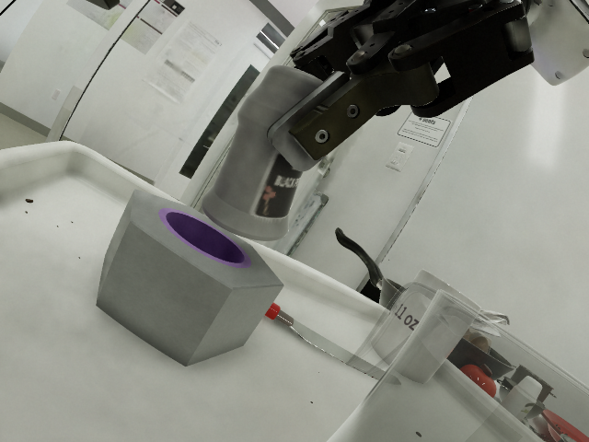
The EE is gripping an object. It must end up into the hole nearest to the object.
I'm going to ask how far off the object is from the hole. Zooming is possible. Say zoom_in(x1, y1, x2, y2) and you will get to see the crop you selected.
zoom_in(80, 40, 390, 350)
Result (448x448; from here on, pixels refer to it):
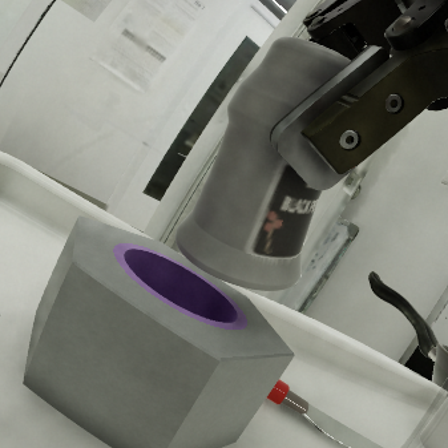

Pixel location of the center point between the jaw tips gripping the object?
[267, 148]

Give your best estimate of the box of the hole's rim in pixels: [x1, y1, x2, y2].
[124, 249, 237, 322]

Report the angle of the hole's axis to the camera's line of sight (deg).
74°

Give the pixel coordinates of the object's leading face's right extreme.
[298, 278]

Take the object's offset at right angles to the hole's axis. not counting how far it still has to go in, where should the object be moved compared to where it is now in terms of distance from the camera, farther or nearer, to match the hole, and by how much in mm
farther, 3.5 mm

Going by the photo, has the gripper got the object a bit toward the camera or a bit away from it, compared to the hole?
A bit toward the camera, 3.5 mm.

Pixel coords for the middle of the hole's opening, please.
[181, 284]

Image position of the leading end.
[237, 254]

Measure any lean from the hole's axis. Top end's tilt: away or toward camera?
toward

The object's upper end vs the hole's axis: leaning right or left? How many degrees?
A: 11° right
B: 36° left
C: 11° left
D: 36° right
C

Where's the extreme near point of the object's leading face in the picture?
[228, 284]

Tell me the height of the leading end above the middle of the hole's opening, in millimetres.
19.8 mm
